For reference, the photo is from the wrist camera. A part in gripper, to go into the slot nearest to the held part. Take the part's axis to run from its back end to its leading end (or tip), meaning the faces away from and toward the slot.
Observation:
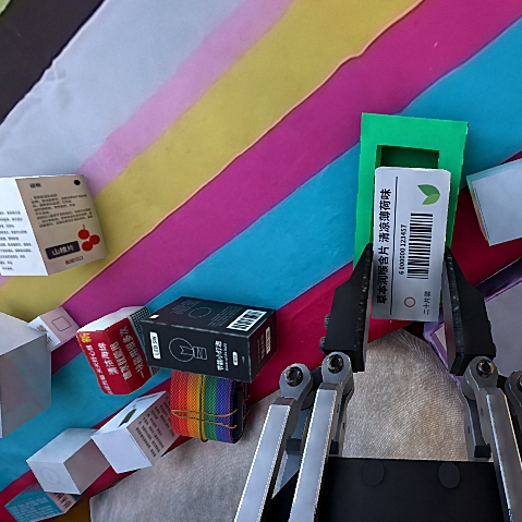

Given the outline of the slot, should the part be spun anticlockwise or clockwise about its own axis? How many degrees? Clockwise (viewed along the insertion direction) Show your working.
Across its leading end, its midline runs from [378, 234] to [438, 237]
Matched to the slot, that would run from [378, 232] to [438, 238]
So it's rolled about 3° anticlockwise
Answer: 3 degrees clockwise
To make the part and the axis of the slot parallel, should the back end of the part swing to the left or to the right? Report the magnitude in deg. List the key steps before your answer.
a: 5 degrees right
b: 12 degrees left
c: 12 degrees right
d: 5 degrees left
Leading end at [408, 235]
20 mm back along its center line: [408, 246]
If it were straight, that would be at [404, 247]
The difference has a component of 3.8 px to the right
At about 2.05 px/mm, that's 3.8 / 2.05 = 1.9 mm
Its back end leans asin(1.9 / 20) = 5° that way, so its leading end points to the left
Answer: d
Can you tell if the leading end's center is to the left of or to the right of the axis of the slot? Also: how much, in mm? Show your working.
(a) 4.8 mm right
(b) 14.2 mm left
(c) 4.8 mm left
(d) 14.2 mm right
Leading end at [408, 235], slot at [401, 214]
Gap along the axis ≈ 8.6 mm
Pushed straight in, it lands at [409, 231]
Its miss has a component of 8.4 px to the right
Scale that way ≈ 1.74 px/mm
Offset = 8.4 / 1.74 = 4.8 mm
Answer: a
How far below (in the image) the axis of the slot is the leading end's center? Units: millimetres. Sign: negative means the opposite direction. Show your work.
Leading end at [408, 235], slot at [401, 214]
Gap along the axis ≈ 8.6 mm
Pushed straight in, it lands at [409, 231]
Its miss has a component of 16.8 px toward the bottom of the picture
Scale that way ≈ 1.7 px/mm
Offset = 16.8 / 1.7 = 9.9 mm
Answer: 9.9
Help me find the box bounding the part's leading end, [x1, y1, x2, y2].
[376, 166, 444, 298]
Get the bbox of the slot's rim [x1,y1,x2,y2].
[367, 144, 440, 278]
